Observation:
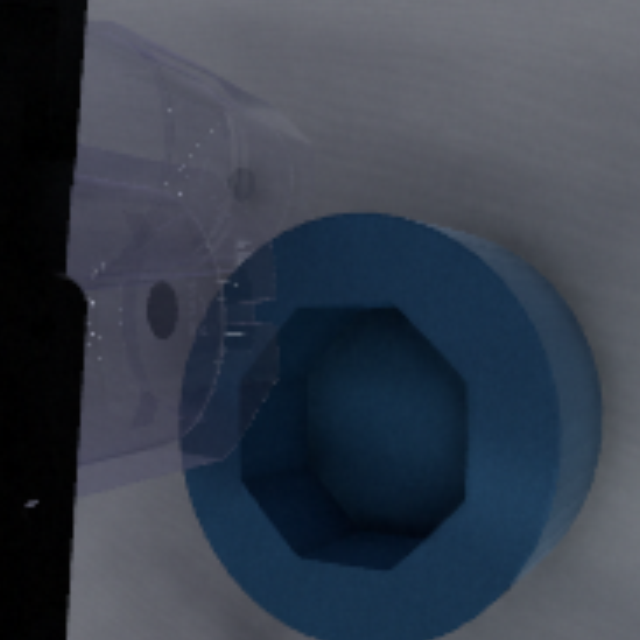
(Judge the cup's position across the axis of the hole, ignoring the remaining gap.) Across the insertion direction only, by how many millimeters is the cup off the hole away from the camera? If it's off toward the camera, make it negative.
+3 mm
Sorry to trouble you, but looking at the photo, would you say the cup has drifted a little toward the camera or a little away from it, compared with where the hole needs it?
away
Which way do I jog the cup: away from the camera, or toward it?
toward
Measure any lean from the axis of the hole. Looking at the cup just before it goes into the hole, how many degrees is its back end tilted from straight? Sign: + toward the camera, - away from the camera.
-15°
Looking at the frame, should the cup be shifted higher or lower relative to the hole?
Lower
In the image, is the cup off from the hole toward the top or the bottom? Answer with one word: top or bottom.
top
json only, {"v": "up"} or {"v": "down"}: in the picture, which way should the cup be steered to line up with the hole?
{"v": "down"}
